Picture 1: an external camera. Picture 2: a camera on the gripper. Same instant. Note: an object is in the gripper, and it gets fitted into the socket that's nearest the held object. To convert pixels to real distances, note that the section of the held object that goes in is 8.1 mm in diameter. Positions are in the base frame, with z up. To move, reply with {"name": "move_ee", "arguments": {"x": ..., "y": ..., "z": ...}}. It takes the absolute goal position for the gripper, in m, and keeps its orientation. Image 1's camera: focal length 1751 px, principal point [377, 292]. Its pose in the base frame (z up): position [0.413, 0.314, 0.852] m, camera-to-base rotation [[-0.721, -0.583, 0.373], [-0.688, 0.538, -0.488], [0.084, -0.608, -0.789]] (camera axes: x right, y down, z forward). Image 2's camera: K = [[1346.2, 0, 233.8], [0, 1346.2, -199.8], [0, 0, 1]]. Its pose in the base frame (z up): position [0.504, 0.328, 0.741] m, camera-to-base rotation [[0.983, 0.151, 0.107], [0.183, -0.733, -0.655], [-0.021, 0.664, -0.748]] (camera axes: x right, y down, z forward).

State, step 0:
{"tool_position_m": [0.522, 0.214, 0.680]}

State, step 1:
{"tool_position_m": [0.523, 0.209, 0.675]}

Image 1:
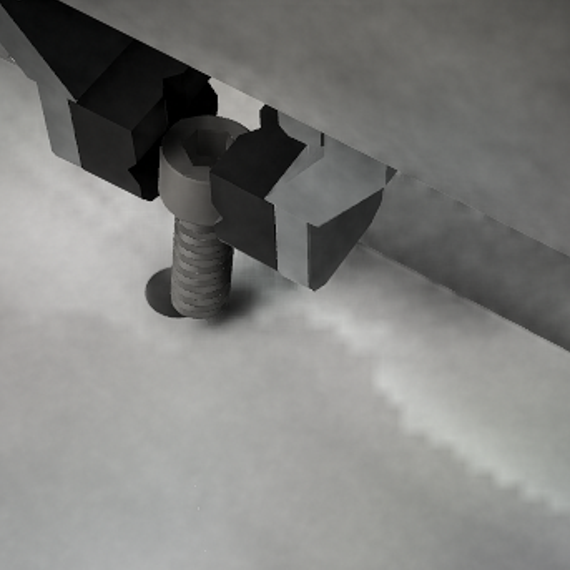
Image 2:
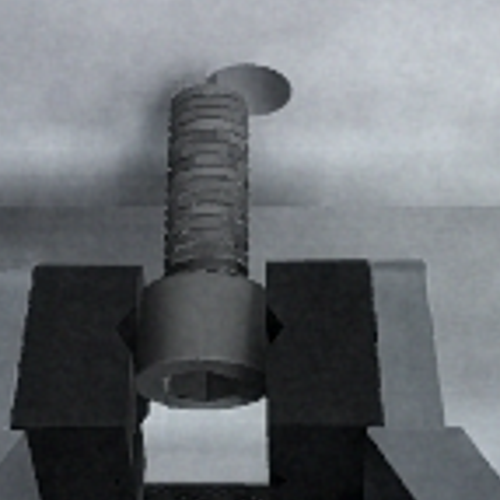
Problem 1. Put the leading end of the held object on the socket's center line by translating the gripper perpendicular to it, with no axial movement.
{"name": "move_ee", "arguments": {"x": 0.527, "y": 0.209, "z": 0.675}}
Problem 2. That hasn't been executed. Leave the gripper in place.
{"name": "move_ee", "arguments": {"x": 0.523, "y": 0.209, "z": 0.675}}
